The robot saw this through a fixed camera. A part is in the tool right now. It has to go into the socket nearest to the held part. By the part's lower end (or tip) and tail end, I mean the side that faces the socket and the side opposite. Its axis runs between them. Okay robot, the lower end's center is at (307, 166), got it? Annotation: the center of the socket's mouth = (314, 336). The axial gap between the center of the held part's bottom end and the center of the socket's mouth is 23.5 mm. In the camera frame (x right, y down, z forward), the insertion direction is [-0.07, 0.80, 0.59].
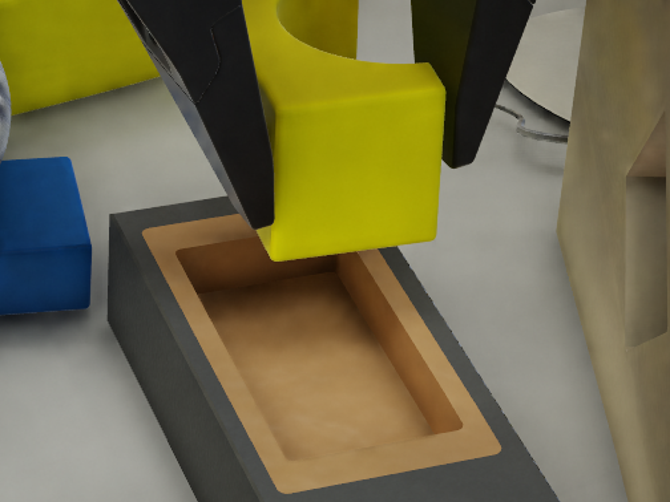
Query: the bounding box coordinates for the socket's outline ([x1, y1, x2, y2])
[172, 223, 466, 462]
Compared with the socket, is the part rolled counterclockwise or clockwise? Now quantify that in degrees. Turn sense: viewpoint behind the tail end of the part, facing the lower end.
clockwise, 4°
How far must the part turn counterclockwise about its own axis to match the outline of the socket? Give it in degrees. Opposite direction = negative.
+4
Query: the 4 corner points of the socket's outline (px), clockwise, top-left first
(172, 250), (339, 223), (466, 428), (287, 462)
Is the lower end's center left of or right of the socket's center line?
left
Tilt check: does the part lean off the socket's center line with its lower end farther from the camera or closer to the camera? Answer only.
closer
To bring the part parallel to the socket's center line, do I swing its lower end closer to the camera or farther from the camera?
farther
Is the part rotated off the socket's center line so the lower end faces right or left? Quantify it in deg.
right, 2°
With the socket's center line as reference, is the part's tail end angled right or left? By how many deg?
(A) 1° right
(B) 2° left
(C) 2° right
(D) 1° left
B
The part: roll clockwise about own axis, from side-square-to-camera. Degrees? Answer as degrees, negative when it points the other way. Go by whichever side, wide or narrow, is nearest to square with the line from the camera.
-16
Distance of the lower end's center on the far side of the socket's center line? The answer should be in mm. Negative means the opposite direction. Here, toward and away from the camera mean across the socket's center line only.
+18.7
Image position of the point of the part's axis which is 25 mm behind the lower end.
(310, 42)
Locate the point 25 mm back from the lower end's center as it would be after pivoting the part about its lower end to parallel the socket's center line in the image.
(315, 47)
